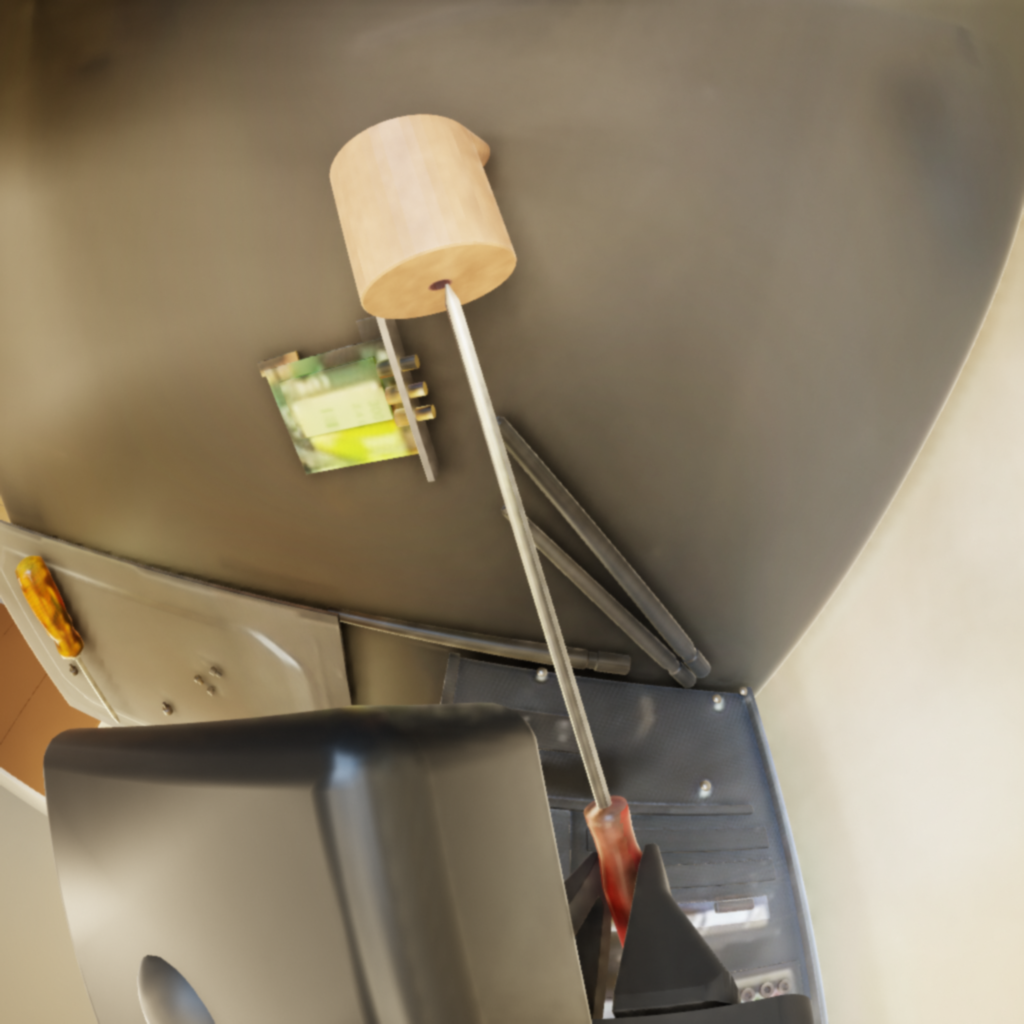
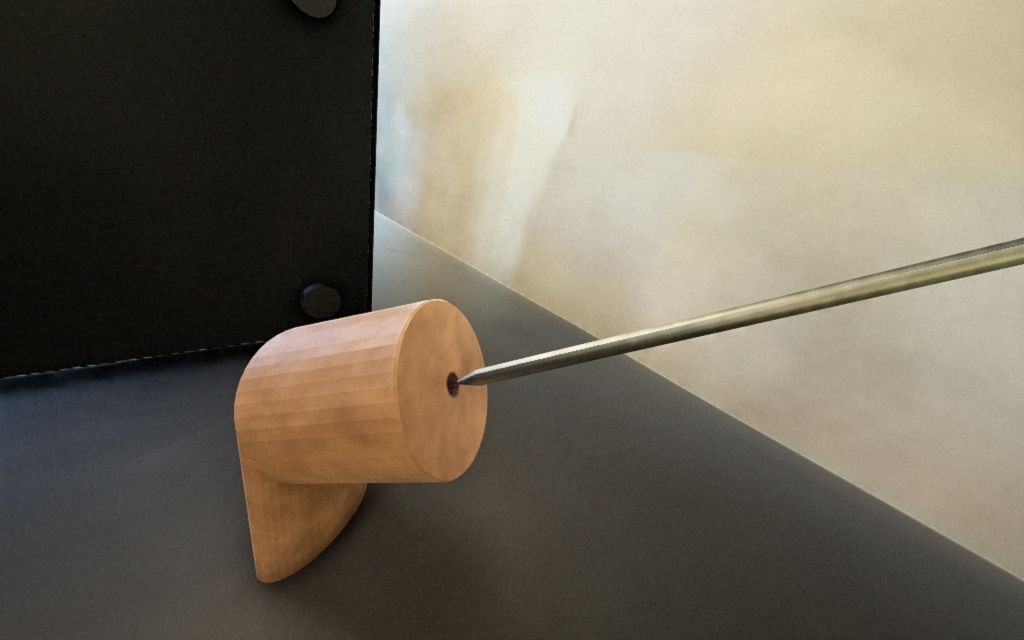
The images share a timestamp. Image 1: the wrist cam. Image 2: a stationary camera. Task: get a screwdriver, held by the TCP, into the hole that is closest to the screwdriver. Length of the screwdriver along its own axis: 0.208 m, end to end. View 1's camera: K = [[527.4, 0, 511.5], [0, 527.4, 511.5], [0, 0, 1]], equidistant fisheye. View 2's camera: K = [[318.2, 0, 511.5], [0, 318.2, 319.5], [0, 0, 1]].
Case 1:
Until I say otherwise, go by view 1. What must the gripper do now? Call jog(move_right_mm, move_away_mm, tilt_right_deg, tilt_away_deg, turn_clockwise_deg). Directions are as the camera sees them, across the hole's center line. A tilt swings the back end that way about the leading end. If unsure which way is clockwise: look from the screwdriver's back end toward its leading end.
jog(-1.7, 0.0, 1, 6, 0)
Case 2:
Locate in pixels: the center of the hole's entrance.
(440, 284)
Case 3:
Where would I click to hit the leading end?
(446, 284)
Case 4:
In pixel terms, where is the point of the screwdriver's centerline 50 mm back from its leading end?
(499, 458)
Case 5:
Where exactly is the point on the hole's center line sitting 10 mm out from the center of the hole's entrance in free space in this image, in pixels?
(450, 317)
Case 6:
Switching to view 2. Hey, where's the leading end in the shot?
(458, 382)
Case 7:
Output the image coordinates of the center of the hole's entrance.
(453, 384)
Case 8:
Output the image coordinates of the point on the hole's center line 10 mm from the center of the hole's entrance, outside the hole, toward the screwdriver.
(490, 380)
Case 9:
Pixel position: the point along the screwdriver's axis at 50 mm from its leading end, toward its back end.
(667, 333)
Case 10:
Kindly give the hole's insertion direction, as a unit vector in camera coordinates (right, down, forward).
[-0.94, 0.16, 0.30]
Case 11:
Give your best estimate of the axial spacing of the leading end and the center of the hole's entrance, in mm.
0.5 mm
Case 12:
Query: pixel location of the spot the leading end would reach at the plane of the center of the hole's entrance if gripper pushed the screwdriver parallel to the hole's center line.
(456, 382)
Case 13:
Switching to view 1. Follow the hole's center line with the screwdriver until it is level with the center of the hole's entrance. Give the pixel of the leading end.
(446, 283)
